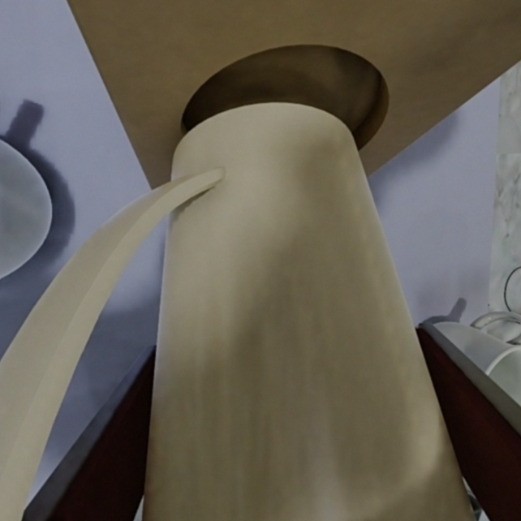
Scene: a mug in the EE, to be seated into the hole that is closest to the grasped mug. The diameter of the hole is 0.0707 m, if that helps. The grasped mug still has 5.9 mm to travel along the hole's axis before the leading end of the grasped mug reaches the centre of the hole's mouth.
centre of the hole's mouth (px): (282, 140)
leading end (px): (264, 169)
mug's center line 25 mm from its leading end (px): (270, 229)
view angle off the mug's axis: 59.3 degrees
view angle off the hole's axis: 56.1 degrees
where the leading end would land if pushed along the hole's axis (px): (262, 156)
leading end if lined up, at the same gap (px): (284, 154)

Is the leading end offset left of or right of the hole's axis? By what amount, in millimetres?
8 mm left

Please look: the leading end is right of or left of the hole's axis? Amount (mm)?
8 mm left

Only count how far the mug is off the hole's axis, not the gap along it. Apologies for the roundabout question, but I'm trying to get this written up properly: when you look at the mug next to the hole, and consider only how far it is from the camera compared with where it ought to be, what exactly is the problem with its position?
It's too far from the camera

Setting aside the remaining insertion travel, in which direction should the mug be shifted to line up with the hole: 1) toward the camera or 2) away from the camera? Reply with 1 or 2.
1

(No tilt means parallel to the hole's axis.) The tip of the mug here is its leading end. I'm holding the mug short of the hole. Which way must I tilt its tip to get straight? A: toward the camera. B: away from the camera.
A

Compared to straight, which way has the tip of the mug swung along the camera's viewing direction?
Away from the camera

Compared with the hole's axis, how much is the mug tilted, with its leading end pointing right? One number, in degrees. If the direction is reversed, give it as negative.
0.6
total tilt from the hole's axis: 2.4 degrees
